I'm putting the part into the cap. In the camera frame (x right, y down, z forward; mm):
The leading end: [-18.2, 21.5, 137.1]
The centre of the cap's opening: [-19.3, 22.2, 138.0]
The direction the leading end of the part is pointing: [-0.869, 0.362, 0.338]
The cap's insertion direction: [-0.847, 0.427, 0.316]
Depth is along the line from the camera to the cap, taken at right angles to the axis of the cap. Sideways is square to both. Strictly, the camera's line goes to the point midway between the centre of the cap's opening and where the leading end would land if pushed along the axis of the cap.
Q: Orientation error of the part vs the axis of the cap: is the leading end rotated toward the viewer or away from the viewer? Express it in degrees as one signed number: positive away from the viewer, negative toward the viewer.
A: 1

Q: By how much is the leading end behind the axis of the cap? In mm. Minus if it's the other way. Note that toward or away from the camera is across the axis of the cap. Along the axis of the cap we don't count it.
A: -0.4

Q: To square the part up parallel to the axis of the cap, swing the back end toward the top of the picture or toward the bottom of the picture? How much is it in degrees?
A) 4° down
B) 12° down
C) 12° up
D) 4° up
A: D
